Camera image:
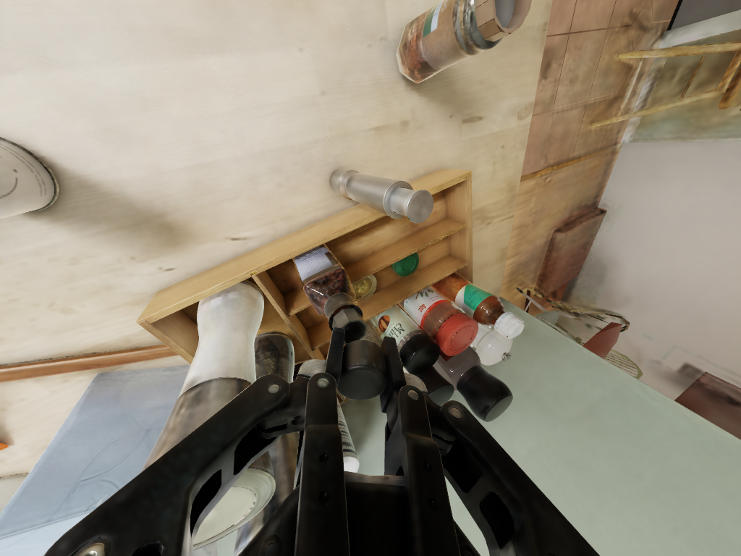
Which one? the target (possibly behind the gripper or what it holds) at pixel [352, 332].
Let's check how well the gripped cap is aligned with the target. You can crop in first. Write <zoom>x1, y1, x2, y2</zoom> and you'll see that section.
<zoom>310, 300, 420, 410</zoom>
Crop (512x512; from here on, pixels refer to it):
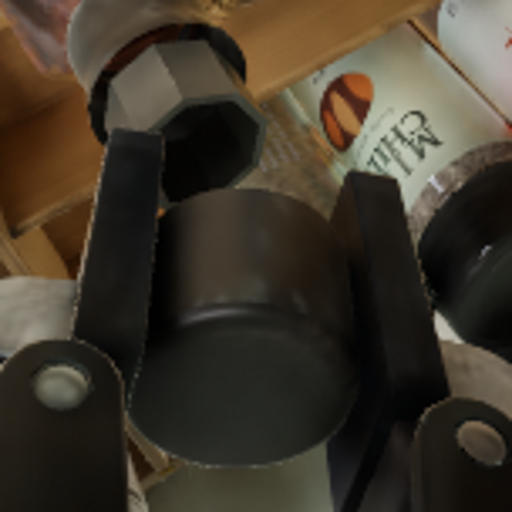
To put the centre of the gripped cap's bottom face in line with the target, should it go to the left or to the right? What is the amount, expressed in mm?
3 mm right
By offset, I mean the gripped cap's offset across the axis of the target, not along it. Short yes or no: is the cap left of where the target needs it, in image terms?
Yes
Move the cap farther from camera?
Yes
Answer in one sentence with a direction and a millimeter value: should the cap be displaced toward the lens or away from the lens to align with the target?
It should be displaced 4 mm away from the lens.
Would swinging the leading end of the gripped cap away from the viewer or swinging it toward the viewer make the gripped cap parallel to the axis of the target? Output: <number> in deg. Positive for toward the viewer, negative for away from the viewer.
+9
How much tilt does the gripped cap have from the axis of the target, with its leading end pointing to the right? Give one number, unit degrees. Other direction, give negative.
+21
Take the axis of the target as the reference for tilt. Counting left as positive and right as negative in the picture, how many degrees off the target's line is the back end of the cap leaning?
21°
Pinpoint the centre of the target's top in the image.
(201, 152)
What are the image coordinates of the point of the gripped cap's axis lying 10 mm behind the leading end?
(240, 333)
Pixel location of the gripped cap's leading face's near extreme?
(205, 191)
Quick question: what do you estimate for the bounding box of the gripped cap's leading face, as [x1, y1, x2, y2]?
[135, 187, 346, 340]
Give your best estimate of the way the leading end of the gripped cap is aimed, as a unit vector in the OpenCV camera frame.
[-0.03, -0.46, 0.89]
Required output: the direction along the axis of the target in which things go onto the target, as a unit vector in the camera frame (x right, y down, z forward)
[-0.41, -0.44, 0.80]
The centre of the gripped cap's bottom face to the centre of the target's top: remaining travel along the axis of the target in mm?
25 mm
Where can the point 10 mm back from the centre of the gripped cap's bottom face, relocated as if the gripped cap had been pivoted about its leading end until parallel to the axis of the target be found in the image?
(272, 328)
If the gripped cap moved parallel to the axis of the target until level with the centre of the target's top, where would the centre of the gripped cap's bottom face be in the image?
(175, 143)
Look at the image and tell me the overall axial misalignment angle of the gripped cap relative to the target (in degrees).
23
